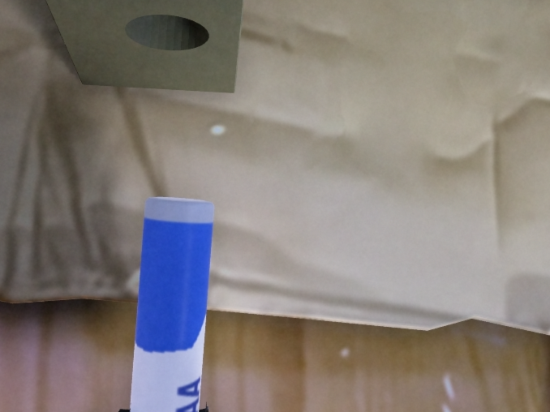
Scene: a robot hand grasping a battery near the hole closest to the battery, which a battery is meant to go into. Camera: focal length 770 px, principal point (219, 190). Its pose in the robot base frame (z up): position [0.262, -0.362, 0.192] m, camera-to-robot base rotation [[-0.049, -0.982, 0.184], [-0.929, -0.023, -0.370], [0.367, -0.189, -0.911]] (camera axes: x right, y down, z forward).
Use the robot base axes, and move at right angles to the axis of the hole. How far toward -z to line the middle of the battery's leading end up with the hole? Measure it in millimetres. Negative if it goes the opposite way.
-2.2

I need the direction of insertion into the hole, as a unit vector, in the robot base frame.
[0.99, -0.11, 0.00]

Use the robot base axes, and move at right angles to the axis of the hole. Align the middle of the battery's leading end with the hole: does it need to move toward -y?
No

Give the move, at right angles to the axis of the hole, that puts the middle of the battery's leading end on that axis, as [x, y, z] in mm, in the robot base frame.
[0.7, 6.1, 2.2]

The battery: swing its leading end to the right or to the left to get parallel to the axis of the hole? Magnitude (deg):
0.2° left

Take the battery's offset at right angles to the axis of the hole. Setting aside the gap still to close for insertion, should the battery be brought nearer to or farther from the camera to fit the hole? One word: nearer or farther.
nearer

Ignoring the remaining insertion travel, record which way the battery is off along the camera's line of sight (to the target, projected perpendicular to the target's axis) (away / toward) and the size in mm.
Away, 3.9 mm

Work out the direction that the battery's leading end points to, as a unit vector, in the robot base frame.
[0.97, -0.04, 0.24]

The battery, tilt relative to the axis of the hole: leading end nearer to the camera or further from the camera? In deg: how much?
14.7° nearer

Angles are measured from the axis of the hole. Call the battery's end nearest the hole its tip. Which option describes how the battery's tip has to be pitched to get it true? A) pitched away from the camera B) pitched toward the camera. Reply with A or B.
A

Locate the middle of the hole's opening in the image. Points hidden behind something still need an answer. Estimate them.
(167, 33)

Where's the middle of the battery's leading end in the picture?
(180, 198)

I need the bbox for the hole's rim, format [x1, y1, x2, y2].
[124, 14, 208, 50]

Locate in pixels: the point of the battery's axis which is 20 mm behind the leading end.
(173, 294)

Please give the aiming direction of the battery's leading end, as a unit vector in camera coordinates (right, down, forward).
[0.08, -1.00, -0.03]

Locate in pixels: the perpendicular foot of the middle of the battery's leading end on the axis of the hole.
(155, 193)

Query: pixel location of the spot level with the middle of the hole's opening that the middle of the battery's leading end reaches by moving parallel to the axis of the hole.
(190, 43)

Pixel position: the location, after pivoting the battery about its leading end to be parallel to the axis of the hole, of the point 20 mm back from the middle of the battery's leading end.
(173, 295)
